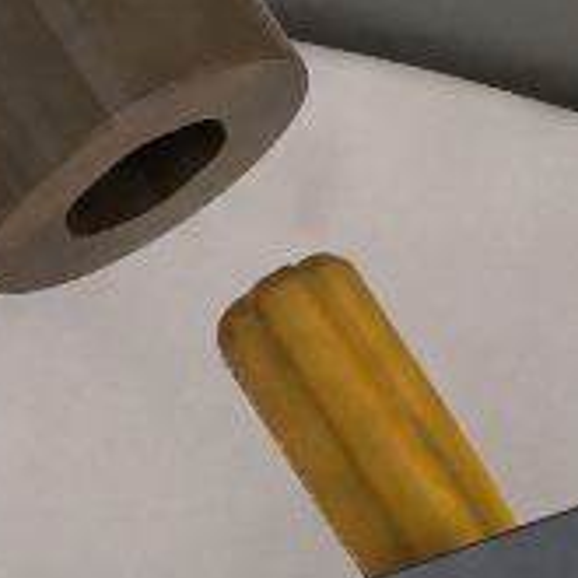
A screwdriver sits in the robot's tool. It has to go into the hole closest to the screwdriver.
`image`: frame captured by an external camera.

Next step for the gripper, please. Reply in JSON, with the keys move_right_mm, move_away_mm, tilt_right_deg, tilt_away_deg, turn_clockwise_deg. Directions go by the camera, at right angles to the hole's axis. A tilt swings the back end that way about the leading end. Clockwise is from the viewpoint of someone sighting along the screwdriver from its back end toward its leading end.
{"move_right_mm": -3.4, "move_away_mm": 1.0, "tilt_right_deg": 1, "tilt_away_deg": 0, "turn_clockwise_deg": 0}
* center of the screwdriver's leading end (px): (271, 287)
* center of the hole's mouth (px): (146, 178)
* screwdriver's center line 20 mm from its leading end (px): (409, 499)
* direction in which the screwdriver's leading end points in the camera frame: [-0.53, -0.80, 0.29]
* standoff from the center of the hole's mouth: 13.4 mm
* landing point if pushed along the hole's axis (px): (180, 150)
